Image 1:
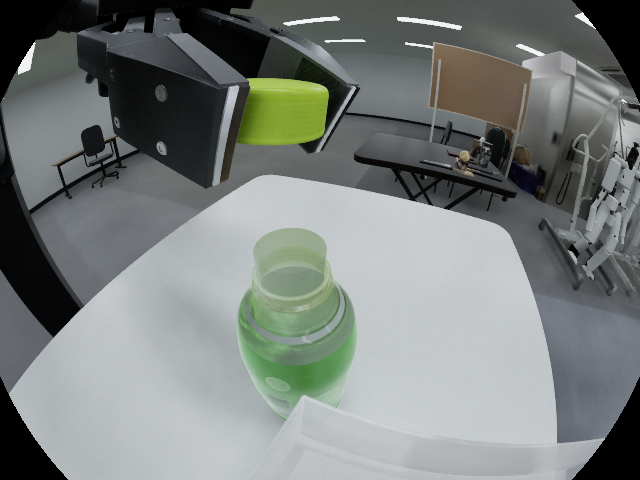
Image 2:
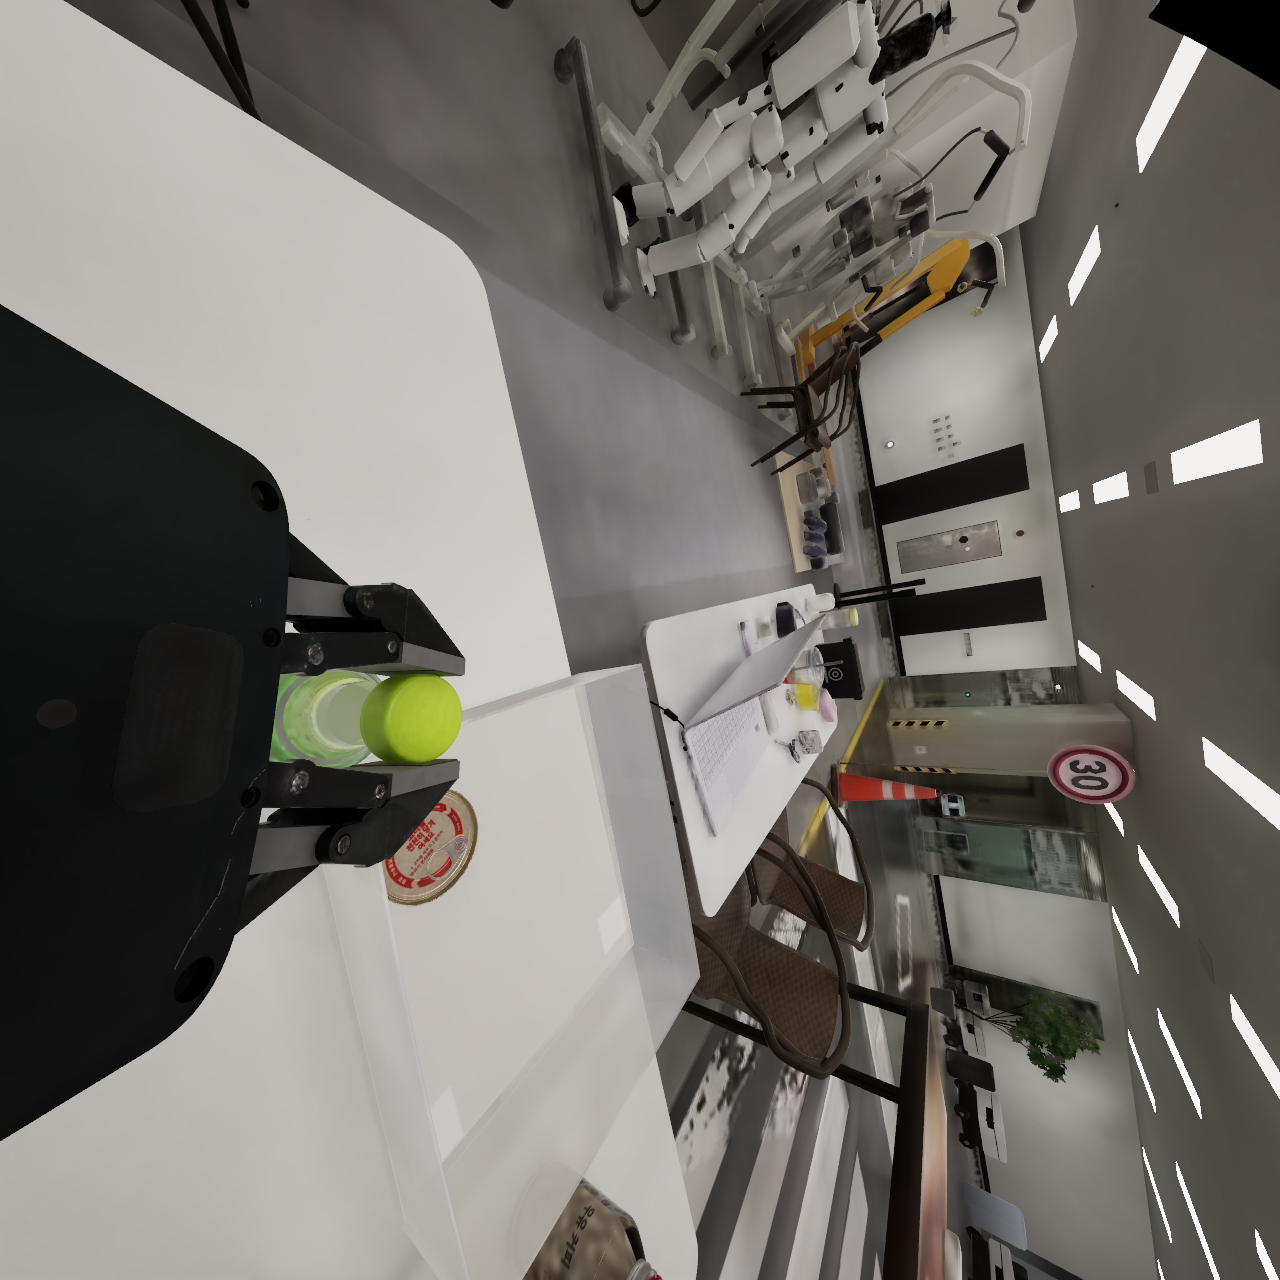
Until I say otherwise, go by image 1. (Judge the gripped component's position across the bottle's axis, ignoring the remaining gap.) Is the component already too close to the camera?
No
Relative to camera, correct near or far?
Near
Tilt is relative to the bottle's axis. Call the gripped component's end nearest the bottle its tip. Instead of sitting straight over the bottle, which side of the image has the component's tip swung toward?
Left
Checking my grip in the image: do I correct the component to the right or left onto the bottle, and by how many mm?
Right, 4 mm
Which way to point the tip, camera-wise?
Toward the camera.
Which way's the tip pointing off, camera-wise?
Away from the camera.
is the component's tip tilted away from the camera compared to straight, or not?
yes
